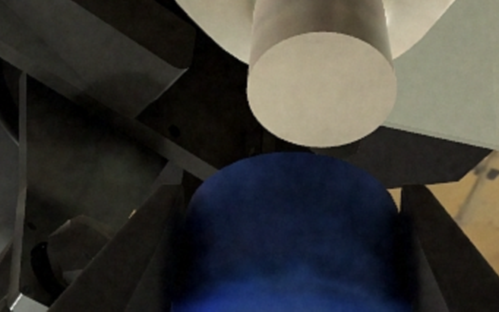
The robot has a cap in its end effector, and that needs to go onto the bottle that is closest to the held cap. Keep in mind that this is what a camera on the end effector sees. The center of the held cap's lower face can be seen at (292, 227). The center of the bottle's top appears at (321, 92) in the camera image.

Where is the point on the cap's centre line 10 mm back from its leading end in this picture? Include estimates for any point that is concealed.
(291, 303)

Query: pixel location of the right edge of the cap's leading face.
(400, 226)

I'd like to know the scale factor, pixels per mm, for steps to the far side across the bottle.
4.8

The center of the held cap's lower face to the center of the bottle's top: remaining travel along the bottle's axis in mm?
24.6 mm

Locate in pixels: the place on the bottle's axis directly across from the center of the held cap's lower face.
(326, 227)

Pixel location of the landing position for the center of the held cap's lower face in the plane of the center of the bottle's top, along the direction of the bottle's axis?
(294, 92)

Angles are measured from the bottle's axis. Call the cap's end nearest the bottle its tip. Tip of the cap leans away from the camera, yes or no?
No
